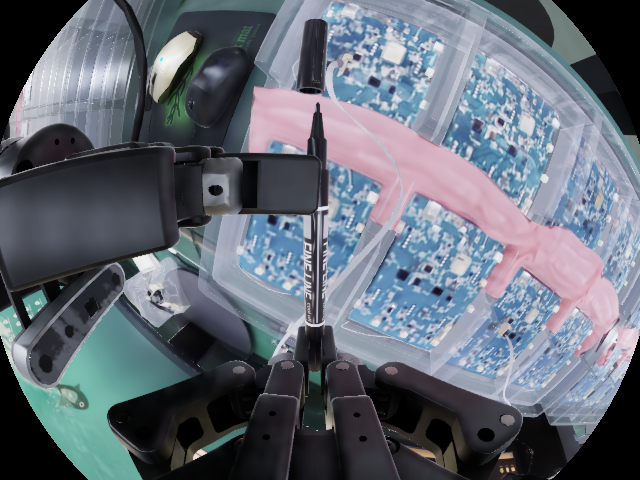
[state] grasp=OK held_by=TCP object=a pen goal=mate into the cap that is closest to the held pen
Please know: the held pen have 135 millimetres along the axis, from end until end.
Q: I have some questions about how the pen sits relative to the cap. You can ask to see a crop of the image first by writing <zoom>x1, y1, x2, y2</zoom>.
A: <zoom>250, 70, 350, 170</zoom>
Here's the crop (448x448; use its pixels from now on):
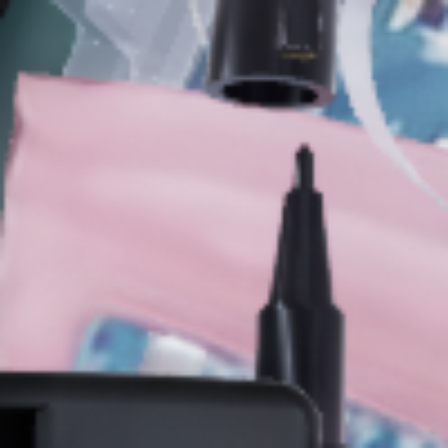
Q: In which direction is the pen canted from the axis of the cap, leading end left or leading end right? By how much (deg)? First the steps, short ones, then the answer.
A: Leading end at (304, 144)
10 mm back along its center line: (302, 256)
If it were straight, that would be at (295, 256)
The difference has a component of 6.4 px right
At about 11.99 px/mm, that's 6.4 / 11.99 = 0.5 mm
Its back end leans asin(0.5 / 10) = 3° that way, so its leading end points left
Answer: 3 degrees left
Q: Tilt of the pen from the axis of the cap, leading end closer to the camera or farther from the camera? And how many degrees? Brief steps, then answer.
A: If it were straight, the pen would be seen about 76° from end-on
It's seen about 76° from end-on
Its back end leans 76 - 76 = 0°
Answer: 0 degrees
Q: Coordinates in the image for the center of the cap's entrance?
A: (269, 93)
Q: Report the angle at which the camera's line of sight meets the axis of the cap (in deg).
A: 74
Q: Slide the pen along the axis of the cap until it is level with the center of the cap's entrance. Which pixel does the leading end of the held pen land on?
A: (308, 96)
